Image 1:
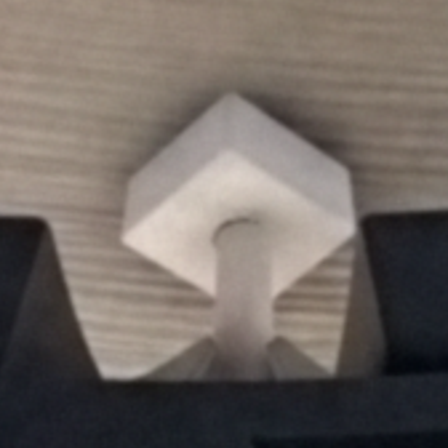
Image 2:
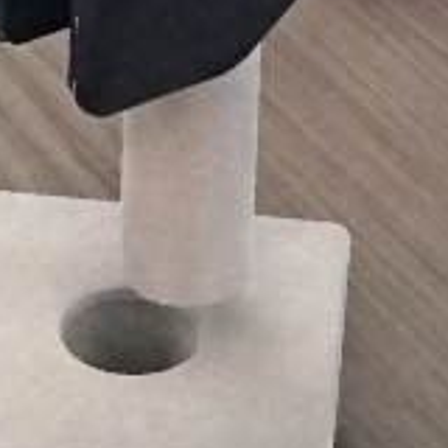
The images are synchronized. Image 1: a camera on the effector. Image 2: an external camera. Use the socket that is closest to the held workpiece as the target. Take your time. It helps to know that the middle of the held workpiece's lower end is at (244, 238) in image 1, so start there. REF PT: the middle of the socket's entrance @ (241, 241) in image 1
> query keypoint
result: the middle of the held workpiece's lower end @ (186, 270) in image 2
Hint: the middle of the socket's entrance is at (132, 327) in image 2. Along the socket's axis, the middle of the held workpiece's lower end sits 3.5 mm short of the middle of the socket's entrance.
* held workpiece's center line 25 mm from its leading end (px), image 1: (243, 356)
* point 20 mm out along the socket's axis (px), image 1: (240, 328)
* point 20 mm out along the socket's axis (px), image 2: (143, 82)
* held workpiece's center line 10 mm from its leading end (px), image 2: (189, 150)
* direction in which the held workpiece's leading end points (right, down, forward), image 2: [-0.06, 0.86, 0.50]
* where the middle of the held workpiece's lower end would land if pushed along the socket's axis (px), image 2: (183, 311)
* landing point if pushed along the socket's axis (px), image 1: (244, 224)
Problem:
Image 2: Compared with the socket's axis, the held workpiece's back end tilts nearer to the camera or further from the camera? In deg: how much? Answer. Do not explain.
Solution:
nearer, 1.1°
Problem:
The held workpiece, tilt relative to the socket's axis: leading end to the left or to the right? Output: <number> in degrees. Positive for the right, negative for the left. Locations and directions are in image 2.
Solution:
+1.2
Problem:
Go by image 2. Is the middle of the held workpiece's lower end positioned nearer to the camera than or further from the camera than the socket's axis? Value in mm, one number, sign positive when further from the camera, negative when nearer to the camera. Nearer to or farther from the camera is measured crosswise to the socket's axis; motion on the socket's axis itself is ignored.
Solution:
+2.0
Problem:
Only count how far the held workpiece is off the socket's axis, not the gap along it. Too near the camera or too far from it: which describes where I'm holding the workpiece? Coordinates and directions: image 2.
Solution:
Too far from it.
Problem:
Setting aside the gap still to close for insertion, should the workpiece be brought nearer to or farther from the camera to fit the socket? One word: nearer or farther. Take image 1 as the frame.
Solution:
farther
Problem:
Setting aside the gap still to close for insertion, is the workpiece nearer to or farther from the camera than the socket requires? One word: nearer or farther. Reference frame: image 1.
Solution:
nearer
